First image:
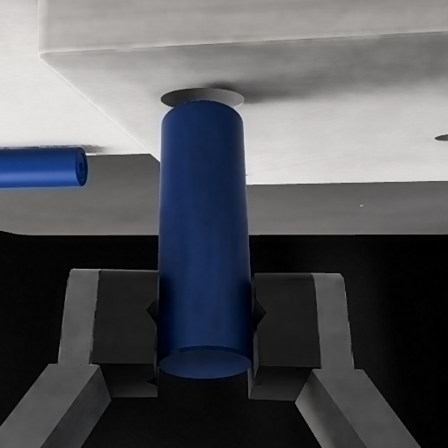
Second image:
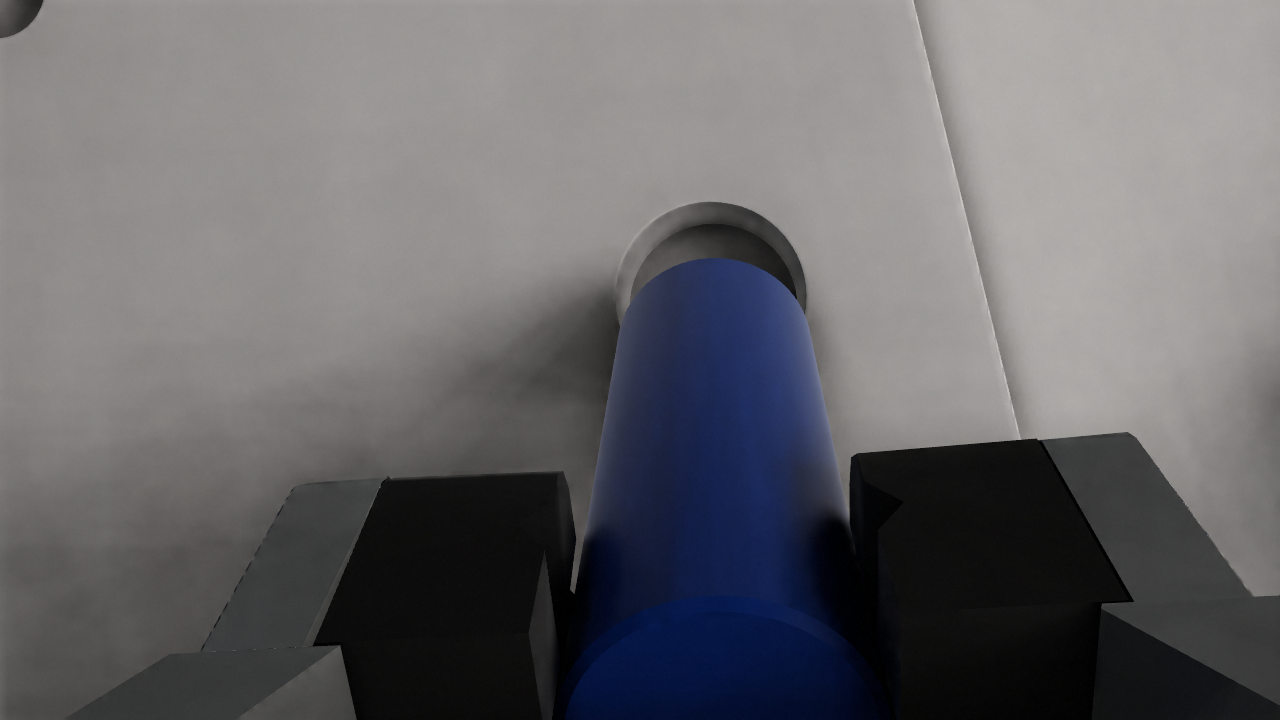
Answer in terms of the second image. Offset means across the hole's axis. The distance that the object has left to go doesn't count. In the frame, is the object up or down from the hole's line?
It's down from the line in the frame.
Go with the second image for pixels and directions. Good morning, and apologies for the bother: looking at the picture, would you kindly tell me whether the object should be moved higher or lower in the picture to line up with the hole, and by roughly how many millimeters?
Higher, by 4.8 mm
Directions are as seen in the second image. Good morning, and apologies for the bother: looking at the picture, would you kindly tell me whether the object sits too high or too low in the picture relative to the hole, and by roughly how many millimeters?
Too low, by 4.8 mm
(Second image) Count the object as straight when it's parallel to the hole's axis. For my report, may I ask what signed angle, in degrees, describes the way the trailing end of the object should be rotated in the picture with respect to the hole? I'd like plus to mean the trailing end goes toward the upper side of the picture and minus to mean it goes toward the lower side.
+25°
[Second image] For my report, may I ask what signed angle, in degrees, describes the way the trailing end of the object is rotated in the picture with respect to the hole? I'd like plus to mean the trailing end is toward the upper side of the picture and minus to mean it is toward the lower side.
-25°
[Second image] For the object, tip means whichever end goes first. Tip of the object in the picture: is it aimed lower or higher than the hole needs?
higher
